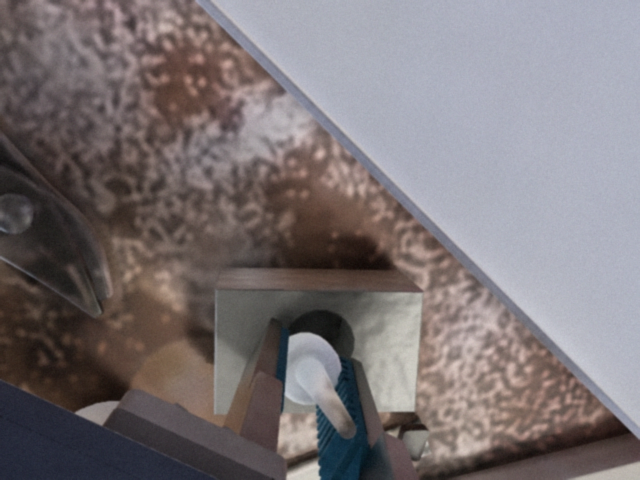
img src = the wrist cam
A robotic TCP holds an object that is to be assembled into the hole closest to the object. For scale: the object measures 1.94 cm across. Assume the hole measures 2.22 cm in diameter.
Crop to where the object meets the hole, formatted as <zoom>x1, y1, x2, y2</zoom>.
<zoom>140, 200, 420, 480</zoom>
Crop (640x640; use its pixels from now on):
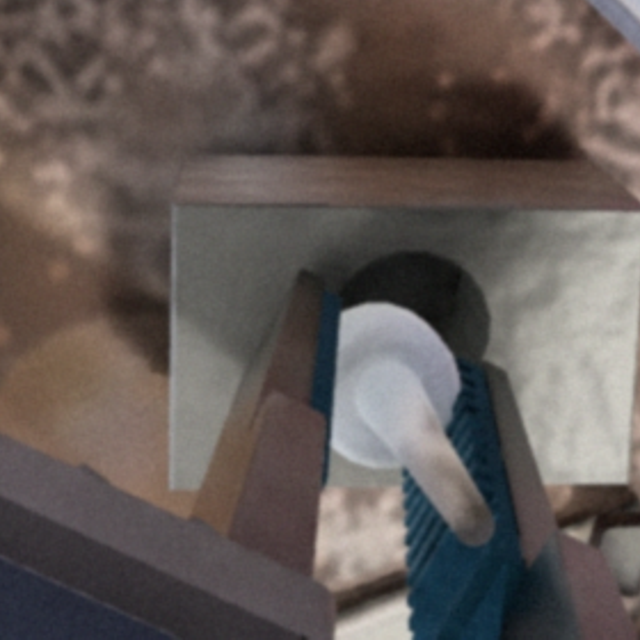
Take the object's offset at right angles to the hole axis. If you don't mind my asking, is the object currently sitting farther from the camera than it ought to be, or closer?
farther
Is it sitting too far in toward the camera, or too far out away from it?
Too far out away from it
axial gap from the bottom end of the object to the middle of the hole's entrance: 2.3 mm
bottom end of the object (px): [374, 373]
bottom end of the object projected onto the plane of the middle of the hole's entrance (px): [373, 367]
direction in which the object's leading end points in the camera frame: [-0.14, 0.06, 0.99]
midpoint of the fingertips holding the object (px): [375, 374]
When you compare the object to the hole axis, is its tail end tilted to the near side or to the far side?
near side
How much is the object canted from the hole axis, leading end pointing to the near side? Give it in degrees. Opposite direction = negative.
-12
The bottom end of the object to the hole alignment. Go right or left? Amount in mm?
6.2 mm right
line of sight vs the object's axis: 12°
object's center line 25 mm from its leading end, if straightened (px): [391, 457]
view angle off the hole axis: 21°
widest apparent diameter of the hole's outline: 163 px
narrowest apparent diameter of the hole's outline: 153 px
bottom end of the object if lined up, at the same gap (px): [412, 335]
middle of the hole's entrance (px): [410, 329]
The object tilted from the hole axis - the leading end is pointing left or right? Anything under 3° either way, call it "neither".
left
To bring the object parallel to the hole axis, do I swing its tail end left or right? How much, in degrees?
5° left
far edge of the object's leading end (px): [392, 443]
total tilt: 13°
